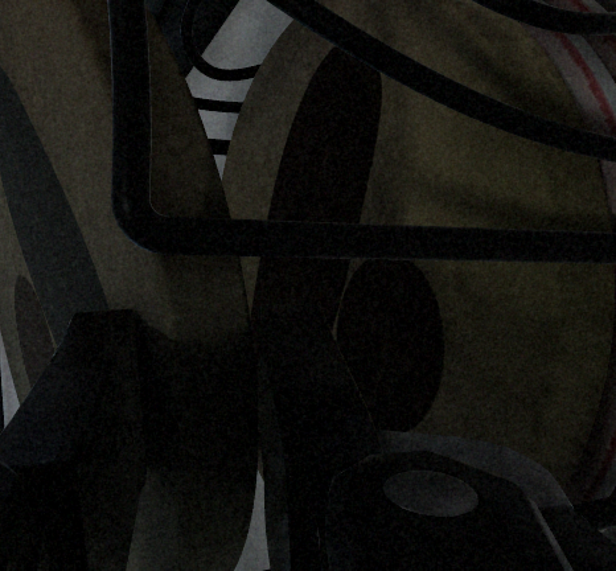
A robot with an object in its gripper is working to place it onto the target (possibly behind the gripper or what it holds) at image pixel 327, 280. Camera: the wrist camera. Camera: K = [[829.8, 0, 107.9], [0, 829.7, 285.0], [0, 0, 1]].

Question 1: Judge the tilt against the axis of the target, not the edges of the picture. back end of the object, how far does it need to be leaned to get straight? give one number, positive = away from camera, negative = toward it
+2°

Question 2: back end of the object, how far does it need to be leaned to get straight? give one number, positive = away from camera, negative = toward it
+2°

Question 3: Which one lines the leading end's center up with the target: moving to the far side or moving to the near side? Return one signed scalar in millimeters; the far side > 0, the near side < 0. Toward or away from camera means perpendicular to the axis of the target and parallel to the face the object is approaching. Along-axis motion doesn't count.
0.0

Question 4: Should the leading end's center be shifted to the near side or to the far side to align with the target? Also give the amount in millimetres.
0.0 mm

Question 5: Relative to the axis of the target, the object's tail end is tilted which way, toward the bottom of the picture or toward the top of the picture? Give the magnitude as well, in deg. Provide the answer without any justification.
9° down

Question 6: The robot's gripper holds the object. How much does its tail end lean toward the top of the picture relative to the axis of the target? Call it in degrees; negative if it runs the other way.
-9
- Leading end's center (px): [103, 282]
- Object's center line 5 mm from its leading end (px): [73, 288]
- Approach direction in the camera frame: [0.96, -0.03, 0.28]
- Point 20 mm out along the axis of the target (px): [221, 284]
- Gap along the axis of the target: 40.5 mm
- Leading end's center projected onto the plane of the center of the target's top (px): [327, 275]
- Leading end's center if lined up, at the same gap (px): [103, 287]
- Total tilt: 10°
